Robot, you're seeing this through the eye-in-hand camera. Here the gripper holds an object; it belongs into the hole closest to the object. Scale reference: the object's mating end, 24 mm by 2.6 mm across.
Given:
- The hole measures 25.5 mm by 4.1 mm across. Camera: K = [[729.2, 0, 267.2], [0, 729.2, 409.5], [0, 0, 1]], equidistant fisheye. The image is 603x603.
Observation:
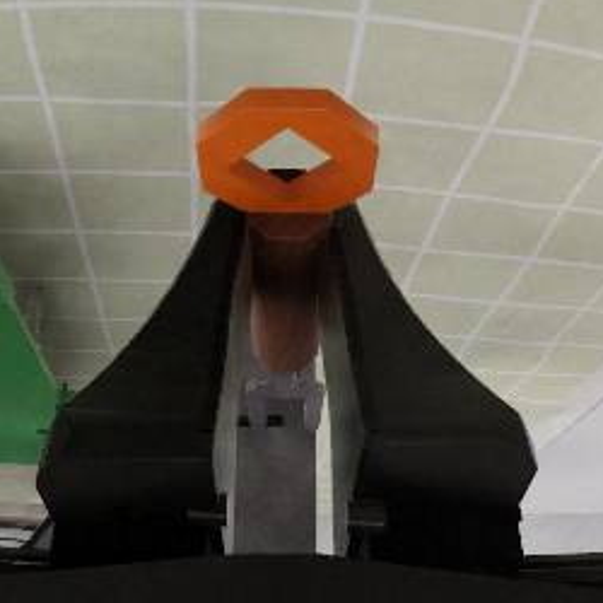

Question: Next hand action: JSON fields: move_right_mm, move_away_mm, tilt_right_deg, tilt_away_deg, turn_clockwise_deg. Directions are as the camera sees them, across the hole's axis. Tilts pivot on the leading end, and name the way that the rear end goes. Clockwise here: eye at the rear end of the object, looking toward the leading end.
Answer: {"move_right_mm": -13.0, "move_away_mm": 5.5, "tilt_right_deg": -1, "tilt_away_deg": 1, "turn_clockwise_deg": 0}
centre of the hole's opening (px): [247, 420]
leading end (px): [285, 429]
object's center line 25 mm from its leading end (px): [285, 405]
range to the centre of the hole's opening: 26.3 cm
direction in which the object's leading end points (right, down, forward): [0.02, 0.33, 0.94]
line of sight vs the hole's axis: 20°
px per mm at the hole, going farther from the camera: 2.6
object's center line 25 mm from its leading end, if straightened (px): [283, 404]
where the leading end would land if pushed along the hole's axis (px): [285, 430]
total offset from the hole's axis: 0.0141 m
